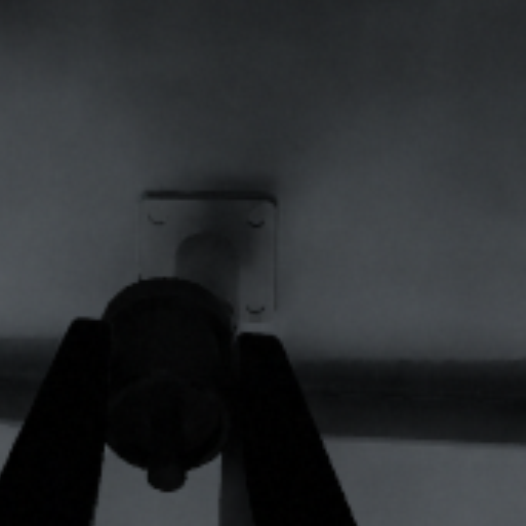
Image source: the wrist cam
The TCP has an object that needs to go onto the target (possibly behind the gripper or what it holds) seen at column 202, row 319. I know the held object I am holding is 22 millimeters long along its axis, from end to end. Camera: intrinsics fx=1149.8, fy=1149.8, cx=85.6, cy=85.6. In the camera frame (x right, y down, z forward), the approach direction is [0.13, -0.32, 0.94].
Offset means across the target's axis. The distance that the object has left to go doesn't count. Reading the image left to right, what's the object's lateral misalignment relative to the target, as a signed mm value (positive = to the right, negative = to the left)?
-4 mm

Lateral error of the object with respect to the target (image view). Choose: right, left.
Left

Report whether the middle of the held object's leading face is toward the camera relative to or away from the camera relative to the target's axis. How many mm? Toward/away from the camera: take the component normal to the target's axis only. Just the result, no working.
3 mm toward

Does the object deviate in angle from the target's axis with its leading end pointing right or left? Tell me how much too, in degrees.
4.8° left

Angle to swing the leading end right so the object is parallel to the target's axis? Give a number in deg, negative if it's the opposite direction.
4.8

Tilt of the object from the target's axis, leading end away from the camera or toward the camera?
toward

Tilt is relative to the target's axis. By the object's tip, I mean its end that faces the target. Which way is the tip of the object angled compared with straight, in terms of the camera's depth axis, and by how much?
Toward the camera, 7.5°

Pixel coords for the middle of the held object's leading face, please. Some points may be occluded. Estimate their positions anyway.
(165, 328)

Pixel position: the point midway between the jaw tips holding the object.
(158, 346)

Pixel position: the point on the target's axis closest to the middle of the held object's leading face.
(200, 353)

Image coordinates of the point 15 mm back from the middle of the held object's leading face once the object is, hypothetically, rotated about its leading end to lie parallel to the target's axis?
(155, 407)

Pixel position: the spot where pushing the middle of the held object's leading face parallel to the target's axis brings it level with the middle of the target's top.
(169, 296)
